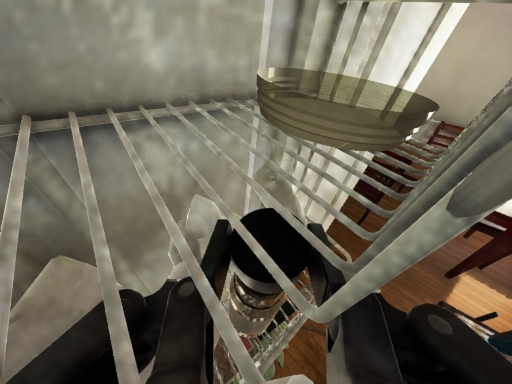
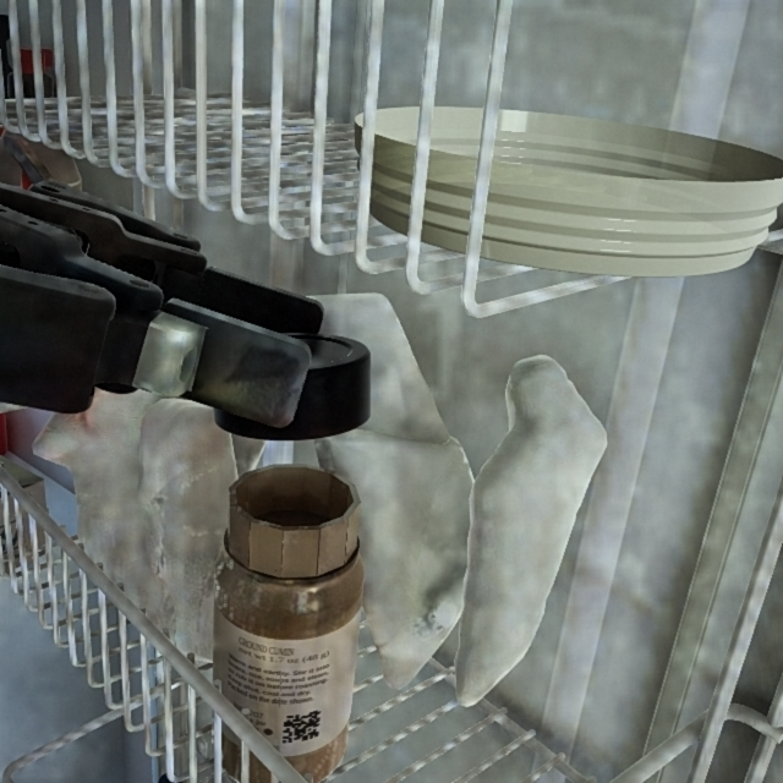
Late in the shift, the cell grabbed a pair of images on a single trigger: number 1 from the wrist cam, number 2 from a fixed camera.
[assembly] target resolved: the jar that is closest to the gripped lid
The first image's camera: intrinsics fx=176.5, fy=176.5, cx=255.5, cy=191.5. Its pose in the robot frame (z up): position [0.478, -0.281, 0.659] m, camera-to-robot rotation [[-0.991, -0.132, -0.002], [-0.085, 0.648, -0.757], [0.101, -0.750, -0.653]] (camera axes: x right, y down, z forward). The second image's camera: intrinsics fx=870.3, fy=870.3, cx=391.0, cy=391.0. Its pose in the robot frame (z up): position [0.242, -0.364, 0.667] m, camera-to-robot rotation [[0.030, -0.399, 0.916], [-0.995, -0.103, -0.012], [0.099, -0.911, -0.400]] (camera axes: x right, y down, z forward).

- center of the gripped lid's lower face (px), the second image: (292, 414)
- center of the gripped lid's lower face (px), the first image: (268, 253)
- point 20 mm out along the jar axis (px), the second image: (298, 433)
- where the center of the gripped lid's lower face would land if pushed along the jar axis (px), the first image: (263, 273)
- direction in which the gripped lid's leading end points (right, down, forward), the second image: [0.00, 0.96, 0.29]

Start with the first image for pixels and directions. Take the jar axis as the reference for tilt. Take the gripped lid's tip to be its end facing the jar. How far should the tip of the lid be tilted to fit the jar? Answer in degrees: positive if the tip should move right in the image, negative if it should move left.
-5.2°

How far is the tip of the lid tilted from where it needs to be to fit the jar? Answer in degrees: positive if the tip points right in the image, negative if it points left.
+5.2°

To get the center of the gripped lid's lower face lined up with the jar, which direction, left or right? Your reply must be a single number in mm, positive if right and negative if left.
-1

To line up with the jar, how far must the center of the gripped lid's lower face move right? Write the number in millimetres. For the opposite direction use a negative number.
-1
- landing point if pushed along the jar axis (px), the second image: (288, 494)
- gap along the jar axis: 26 mm
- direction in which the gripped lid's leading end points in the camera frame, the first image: [0.02, 0.69, 0.72]

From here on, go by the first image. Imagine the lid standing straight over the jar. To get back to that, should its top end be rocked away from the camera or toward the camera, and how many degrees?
Away from the camera, 7.1 degrees.

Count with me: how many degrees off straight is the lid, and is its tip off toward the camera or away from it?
7.1 degrees, away from the camera.
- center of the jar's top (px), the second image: (294, 494)
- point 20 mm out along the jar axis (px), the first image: (266, 256)
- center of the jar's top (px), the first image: (262, 270)

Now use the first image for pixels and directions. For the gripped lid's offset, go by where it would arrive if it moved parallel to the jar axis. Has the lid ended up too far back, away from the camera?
No

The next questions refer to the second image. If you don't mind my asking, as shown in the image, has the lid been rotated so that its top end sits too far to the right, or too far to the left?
Its top end sits 5.1° too far to the left.

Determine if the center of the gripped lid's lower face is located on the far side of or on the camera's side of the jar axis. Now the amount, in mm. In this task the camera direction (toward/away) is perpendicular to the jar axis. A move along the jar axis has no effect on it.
1 mm to the camera's side

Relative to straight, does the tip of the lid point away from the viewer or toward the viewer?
toward
